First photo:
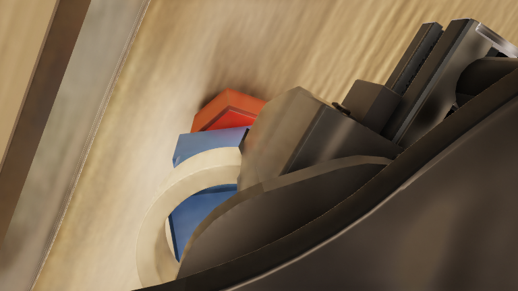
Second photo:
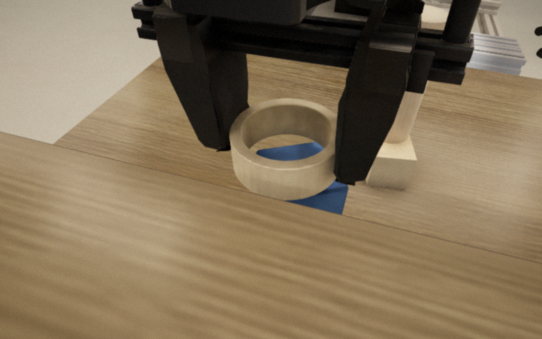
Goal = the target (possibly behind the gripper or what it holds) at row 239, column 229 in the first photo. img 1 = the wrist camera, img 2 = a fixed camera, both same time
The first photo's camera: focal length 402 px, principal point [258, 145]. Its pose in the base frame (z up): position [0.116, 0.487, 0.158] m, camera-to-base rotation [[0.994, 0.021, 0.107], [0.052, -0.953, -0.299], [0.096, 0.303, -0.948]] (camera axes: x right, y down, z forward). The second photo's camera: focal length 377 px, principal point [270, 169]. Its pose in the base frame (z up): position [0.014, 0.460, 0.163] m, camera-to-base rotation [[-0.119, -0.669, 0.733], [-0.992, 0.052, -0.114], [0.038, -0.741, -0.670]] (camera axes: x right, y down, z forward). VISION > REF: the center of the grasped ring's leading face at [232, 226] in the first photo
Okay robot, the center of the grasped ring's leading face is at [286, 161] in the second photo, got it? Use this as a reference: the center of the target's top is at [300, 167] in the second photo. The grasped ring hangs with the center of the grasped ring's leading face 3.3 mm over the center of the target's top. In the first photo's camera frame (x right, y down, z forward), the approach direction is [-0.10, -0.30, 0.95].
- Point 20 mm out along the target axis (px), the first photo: [232, 288]
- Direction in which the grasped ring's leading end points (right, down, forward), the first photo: [-0.08, -0.23, 0.97]
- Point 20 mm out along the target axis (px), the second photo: [305, 125]
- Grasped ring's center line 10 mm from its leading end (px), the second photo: [286, 141]
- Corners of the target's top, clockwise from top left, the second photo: [254, 148], [322, 139], [351, 187], [274, 201]
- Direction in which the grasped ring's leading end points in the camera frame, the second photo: [0.03, 0.72, 0.69]
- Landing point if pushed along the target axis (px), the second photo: [286, 167]
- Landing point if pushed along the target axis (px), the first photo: [231, 219]
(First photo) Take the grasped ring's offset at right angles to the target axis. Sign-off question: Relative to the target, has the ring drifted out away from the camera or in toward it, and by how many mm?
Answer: In toward the camera, 5.6 mm
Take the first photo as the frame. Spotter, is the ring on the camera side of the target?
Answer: Yes
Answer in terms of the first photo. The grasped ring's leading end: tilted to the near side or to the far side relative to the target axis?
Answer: Far side
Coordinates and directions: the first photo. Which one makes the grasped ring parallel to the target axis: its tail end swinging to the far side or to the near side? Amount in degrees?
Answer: Far side, 4°
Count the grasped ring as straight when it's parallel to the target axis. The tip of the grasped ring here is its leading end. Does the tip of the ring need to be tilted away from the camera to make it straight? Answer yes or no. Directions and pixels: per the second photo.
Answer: no
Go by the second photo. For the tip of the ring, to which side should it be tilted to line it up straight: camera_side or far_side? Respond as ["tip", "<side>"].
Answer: ["tip", "camera_side"]
